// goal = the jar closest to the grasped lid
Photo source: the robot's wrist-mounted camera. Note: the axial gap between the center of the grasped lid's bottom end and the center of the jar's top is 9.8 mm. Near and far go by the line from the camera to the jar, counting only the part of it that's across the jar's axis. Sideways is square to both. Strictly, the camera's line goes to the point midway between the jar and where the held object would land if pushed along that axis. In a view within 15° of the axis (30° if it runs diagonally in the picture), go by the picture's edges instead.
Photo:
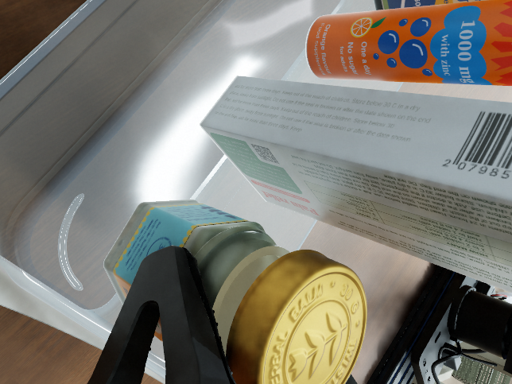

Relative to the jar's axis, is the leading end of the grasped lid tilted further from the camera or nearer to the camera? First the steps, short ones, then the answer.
Leading end at (287, 326)
10 mm back along its center line: (318, 345)
If it were straight, that would be at (319, 344)
The difference has a component of 1.1 px nearer to the camera
At about 2.19 px/mm, that's 1.1 / 2.19 = 0.5 mm
Its back end leans asin(0.5 / 10) = 3° that way, so its leading end points further from the camera
Final answer: Further

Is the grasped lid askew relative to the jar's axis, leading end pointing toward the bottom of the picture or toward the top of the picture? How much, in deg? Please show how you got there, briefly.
Leading end at (287, 326)
10 mm back along its center line: (318, 345)
If it were straight, that would be at (319, 344)
The difference has a component of 1.2 px toward the bottom of the picture
At about 4.43 px/mm, that's 1.2 / 4.43 = 0.3 mm
Its back end leans asin(0.3 / 10) = 2° that way, so its leading end points toward the top of the picture
Final answer: 2° up
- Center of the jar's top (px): (259, 310)
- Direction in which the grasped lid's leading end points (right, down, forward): [-0.63, -0.15, 0.76]
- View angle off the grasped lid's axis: 54°
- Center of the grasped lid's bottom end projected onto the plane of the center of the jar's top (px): (259, 310)
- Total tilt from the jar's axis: 3°
